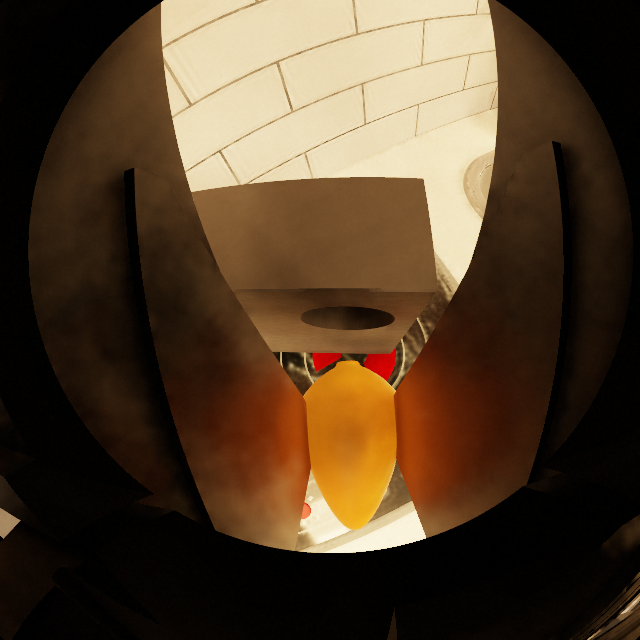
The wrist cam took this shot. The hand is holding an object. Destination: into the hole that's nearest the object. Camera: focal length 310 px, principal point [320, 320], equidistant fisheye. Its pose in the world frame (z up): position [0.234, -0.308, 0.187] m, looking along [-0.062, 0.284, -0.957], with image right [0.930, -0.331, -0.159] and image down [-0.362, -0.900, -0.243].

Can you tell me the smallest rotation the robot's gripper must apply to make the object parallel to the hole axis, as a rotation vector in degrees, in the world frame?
[0, 0, -5]

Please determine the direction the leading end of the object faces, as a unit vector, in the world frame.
[0.28, 0.96, 0.00]

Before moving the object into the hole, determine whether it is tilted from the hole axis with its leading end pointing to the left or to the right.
Left

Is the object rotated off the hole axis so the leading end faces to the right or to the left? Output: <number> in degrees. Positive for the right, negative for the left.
-5

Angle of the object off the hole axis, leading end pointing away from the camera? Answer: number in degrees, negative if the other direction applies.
0

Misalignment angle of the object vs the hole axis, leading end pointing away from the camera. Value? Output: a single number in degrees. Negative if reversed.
0

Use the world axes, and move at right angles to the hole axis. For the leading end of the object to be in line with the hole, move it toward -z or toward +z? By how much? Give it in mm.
-z, 1.7 mm

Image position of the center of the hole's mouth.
[347, 319]

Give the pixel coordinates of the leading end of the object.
[347, 361]

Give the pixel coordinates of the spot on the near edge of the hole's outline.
[347, 306]

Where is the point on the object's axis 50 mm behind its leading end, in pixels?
[355, 510]

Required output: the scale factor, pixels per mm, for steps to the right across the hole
2.9

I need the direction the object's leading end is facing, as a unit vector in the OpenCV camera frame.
[-0.05, -0.97, 0.25]

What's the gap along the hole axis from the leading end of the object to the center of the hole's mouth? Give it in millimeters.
14.2 mm

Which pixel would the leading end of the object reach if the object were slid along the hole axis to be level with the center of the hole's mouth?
[348, 318]
